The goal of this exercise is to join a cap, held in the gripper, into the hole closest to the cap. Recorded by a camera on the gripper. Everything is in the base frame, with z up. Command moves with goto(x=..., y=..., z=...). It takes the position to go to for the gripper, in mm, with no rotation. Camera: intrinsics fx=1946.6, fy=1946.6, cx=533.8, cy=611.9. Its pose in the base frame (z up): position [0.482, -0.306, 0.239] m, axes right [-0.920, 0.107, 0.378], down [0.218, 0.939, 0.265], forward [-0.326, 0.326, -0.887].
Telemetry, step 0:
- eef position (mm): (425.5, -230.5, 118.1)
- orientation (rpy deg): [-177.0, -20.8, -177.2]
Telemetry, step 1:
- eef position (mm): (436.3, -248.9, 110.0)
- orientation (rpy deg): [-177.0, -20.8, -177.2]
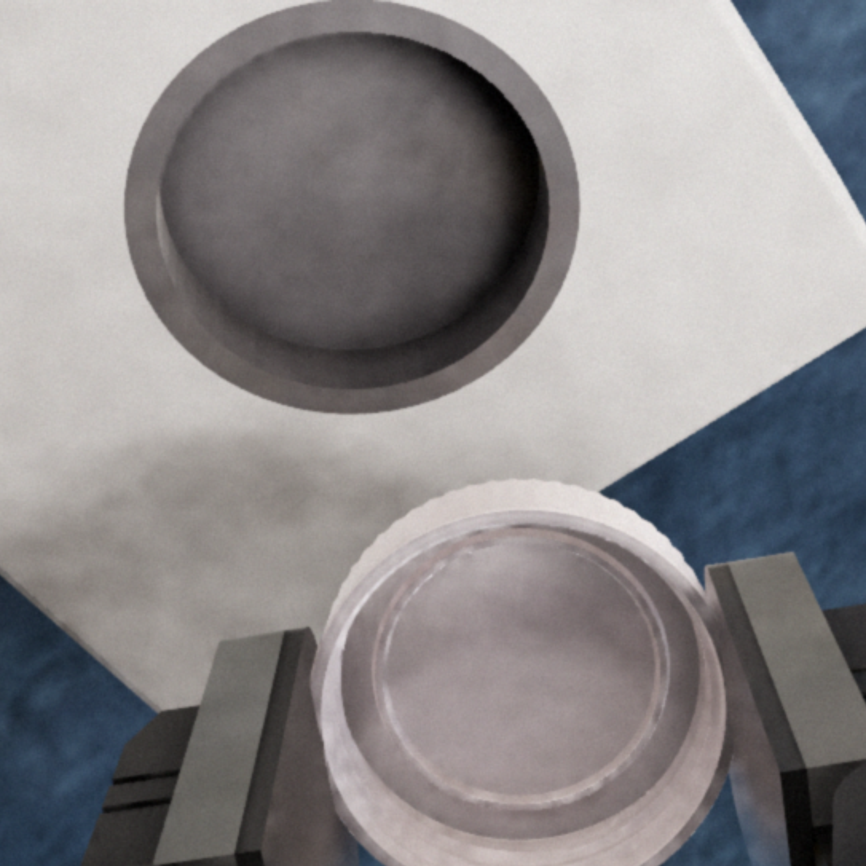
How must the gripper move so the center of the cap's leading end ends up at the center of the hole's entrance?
goto(x=438.7, y=-283.1, z=88.6)
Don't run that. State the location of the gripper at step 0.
(425.5, -230.5, 118.1)
